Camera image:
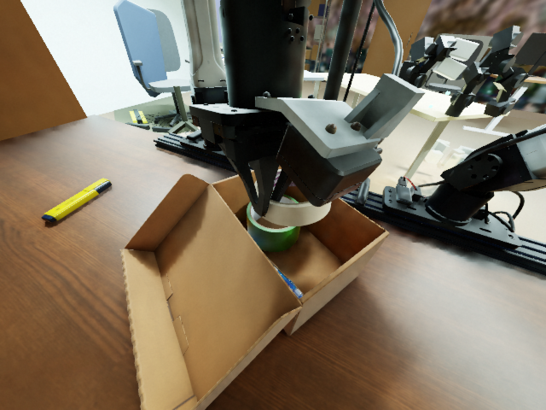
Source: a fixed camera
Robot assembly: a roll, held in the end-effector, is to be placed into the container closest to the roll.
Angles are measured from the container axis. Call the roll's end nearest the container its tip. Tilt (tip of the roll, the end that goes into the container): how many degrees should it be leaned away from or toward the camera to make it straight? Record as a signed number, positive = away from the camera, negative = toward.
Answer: 6.1°

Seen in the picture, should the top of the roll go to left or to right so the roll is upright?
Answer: right
